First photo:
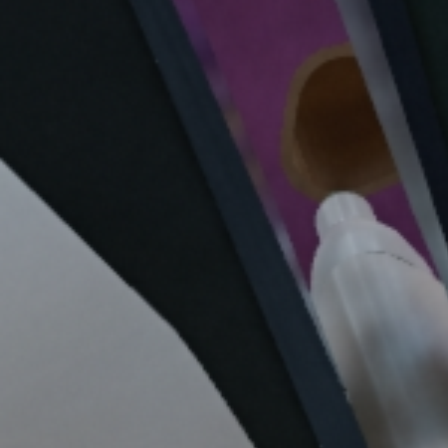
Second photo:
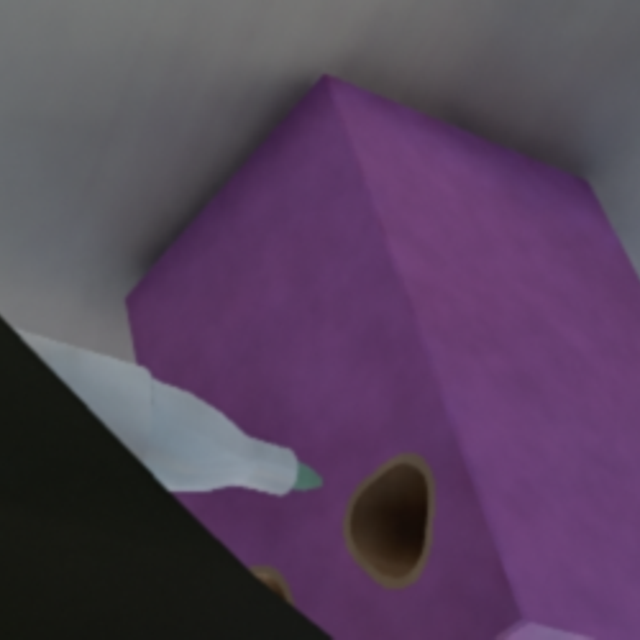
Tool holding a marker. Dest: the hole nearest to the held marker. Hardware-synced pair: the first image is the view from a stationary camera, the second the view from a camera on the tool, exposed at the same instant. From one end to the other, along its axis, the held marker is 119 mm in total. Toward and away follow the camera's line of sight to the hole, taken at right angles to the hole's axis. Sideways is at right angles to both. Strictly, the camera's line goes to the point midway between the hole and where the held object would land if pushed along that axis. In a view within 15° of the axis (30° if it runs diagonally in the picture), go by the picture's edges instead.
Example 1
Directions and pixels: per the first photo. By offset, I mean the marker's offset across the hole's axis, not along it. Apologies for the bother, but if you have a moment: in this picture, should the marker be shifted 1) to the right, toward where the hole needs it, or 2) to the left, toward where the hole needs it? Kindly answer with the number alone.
1
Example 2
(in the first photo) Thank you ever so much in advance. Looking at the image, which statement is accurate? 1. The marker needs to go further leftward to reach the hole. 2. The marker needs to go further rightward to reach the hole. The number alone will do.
2
